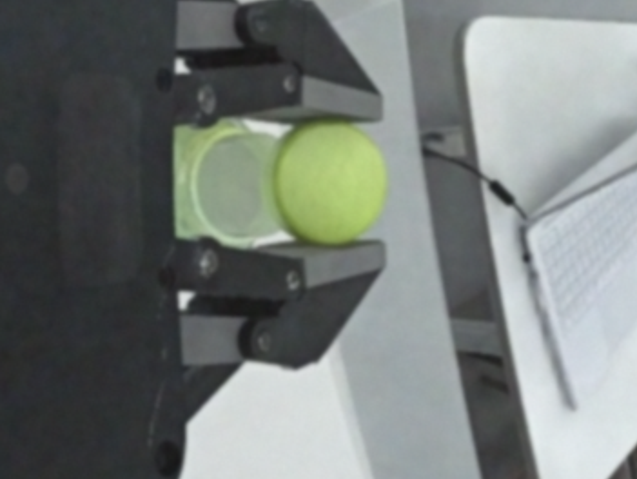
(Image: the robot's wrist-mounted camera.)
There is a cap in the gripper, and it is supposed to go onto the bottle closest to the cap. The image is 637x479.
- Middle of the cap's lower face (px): (317,182)
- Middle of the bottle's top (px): (261,184)
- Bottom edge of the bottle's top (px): (264,238)
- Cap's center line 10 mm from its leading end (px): (330,182)
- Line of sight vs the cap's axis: 18°
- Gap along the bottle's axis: 8.0 mm
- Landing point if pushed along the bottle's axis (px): (298,183)
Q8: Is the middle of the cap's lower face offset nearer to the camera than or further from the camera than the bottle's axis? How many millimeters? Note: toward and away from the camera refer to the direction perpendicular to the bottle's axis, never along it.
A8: Further, 11.9 mm
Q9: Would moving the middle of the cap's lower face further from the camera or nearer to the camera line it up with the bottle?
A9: Nearer
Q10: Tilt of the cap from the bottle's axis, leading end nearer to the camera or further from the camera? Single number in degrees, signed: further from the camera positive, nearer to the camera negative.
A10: 21
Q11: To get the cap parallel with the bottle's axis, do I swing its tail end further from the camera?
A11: Yes
